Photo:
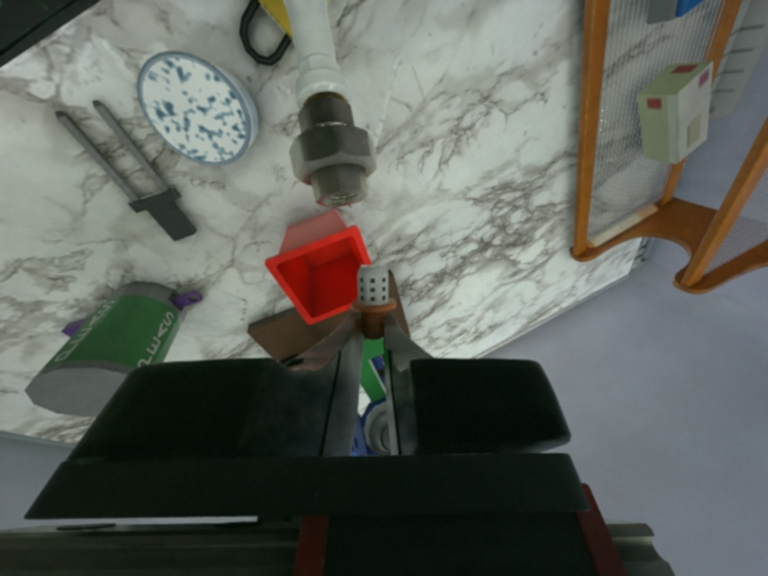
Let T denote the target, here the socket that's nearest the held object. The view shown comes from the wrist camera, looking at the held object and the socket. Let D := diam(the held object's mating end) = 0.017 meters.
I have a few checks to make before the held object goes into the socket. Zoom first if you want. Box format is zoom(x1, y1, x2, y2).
zoom(270, 120, 510, 360)
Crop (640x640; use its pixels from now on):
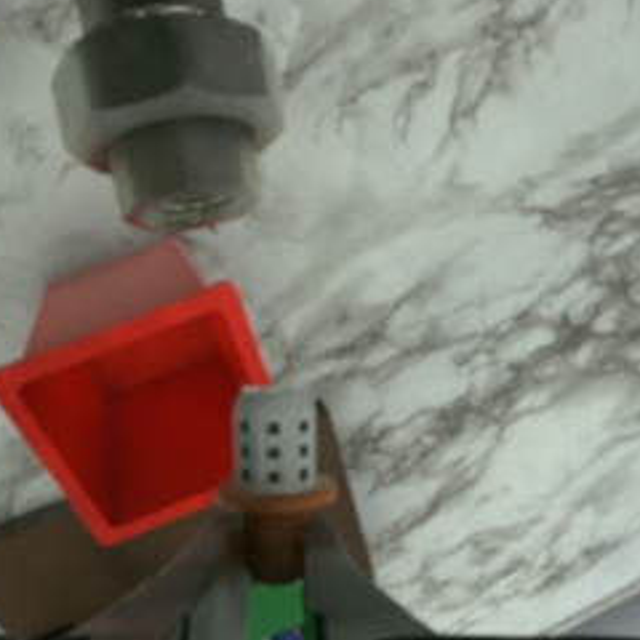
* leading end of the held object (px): (274, 389)
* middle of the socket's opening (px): (193, 214)
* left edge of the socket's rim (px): (145, 222)
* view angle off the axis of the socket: 76 degrees
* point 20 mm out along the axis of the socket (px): (213, 317)
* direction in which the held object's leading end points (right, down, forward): [0.00, -0.98, -0.20]
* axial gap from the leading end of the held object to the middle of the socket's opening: 36.4 mm
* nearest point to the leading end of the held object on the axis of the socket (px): (229, 398)
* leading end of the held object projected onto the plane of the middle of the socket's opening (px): (242, 213)
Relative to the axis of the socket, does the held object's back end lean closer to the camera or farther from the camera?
farther
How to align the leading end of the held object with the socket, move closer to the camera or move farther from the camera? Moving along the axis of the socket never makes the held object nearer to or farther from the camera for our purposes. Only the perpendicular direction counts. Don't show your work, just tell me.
closer
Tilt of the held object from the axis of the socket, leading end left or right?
right
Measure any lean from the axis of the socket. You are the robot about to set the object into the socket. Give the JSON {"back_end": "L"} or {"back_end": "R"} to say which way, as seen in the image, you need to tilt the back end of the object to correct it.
{"back_end": "R"}
